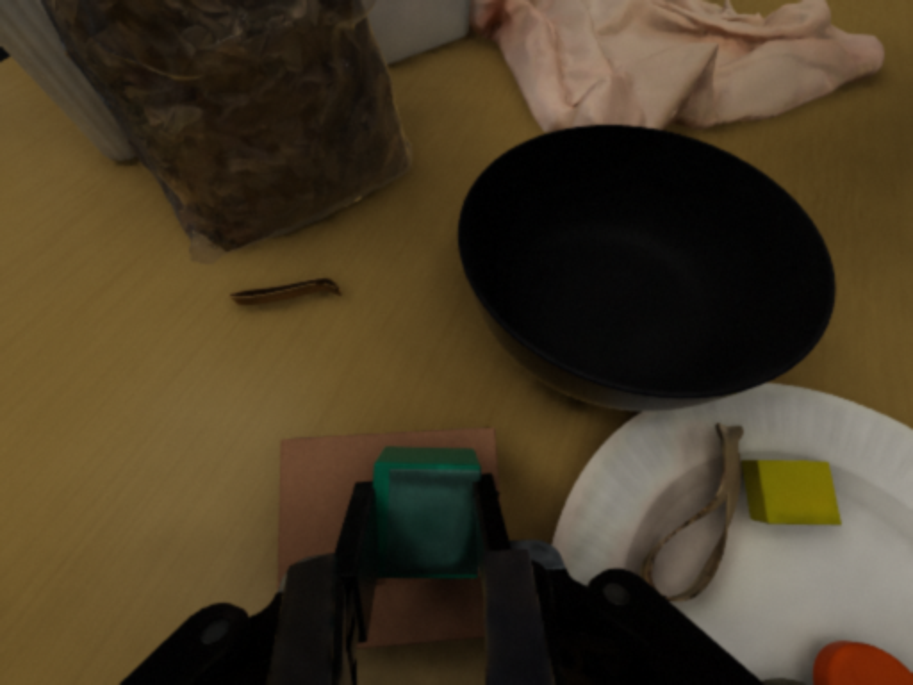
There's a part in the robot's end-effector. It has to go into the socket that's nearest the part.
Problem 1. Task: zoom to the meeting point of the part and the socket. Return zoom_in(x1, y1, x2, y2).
zoom_in(220, 350, 530, 660)
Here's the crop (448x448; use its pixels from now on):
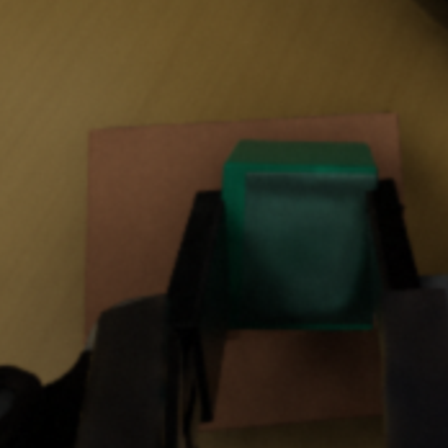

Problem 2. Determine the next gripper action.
Tilt the part's tail end 9° toward the top of the picture, pivoting on its leading end. Roll it 5° counterclockwise, as seen from its tail end. Move the part 2 mm left and 14 mm toward the bottom of the picture. Then guide it straight in.

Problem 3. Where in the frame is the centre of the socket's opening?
[291, 257]

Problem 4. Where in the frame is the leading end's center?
[301, 209]

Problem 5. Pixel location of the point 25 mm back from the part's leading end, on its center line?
[298, 248]

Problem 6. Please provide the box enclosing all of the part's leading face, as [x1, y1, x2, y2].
[232, 138, 368, 280]

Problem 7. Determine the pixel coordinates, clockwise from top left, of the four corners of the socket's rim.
[219, 187], [356, 178], [365, 329], [222, 341]

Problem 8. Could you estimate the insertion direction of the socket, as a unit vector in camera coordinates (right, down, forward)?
[-0.06, 0.19, 0.98]

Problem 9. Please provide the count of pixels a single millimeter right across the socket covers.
3.8

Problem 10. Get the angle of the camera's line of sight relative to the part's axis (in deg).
18°

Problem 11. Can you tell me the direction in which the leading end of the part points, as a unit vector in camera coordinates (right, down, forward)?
[-0.04, 0.04, 1.00]

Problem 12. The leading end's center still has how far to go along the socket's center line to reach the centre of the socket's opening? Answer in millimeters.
Can't tell exactly from nearly end-on: about 0 to 13 mm. A look from the side would settle it.

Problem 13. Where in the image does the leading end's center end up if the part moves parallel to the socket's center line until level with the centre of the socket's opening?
[301, 203]

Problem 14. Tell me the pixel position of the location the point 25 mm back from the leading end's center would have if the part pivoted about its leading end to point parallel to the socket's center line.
[300, 229]
